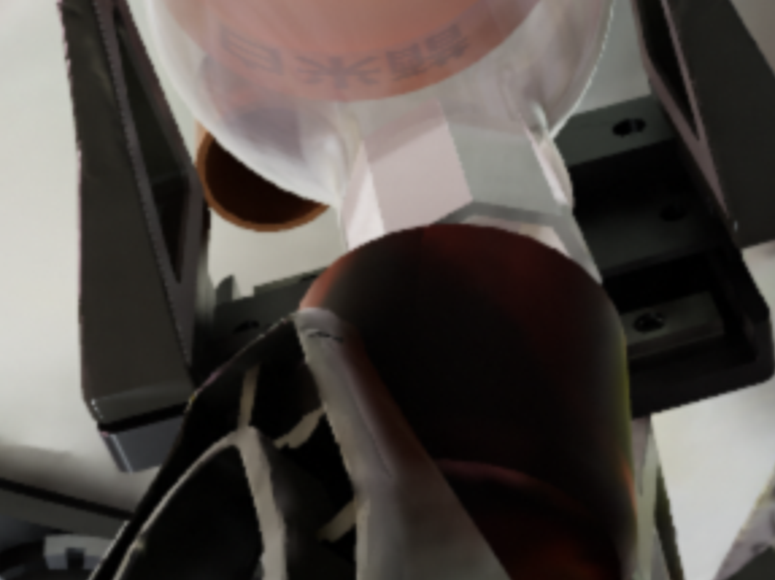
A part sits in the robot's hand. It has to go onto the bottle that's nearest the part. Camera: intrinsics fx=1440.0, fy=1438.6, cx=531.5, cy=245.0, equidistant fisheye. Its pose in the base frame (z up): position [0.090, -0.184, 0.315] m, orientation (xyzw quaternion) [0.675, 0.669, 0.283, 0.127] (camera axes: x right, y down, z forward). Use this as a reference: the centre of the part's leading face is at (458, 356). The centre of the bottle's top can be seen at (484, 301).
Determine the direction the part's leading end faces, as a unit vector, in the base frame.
[-0.07, 0.21, -0.98]
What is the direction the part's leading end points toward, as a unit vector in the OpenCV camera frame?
[0.00, -0.61, 0.79]
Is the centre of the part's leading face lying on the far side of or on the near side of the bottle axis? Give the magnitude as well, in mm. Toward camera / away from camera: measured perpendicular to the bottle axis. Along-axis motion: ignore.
near side, 6.5 mm
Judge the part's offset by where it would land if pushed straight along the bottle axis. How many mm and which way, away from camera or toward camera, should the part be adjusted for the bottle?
6.5 mm away from the camera.
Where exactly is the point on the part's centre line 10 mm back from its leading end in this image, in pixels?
(453, 443)
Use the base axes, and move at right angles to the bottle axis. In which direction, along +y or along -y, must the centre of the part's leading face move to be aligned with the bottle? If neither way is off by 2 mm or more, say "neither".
+y
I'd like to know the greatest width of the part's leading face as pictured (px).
333 px
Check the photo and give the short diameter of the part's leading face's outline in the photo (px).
246 px
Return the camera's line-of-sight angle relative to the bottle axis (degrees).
38°
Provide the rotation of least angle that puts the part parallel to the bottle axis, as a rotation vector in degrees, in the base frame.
[-12, -4, 0]
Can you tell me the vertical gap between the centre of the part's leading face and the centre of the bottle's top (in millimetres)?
14.6 mm
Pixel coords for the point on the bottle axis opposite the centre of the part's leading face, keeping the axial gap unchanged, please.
(516, 400)
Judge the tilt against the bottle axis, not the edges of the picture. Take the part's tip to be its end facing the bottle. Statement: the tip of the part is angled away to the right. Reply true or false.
true
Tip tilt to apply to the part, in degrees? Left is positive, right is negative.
+13°
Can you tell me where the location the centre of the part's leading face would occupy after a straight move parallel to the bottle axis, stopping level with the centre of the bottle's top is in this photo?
(430, 258)
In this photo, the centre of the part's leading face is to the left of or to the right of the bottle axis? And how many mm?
left, 3.6 mm
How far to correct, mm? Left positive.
-3.6 mm
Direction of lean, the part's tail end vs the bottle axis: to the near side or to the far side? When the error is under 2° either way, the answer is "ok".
ok
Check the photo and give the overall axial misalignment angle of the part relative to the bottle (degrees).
13°
